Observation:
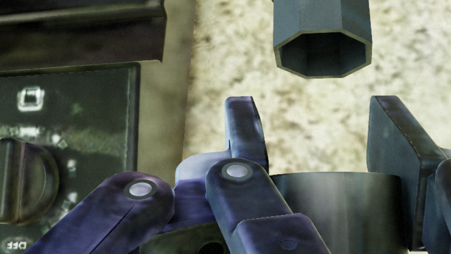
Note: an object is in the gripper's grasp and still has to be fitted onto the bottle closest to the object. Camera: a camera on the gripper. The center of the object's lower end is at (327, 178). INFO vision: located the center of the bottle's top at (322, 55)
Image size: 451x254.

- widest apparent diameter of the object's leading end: 144 px
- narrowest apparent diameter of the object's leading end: 13 px
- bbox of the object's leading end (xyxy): [257, 171, 401, 184]
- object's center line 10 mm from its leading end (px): (330, 224)
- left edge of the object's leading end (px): (257, 179)
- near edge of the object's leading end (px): (327, 171)
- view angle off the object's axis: 85°
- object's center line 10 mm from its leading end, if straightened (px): (329, 222)
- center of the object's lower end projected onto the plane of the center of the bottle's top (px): (322, 49)
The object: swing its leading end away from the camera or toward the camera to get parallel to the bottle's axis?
away
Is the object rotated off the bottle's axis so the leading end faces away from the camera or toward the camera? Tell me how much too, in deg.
15° toward
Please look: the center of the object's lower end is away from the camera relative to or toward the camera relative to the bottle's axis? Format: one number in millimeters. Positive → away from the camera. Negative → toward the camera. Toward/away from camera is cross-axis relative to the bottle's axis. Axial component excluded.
-3
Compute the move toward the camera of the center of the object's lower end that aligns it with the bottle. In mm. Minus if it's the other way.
-3
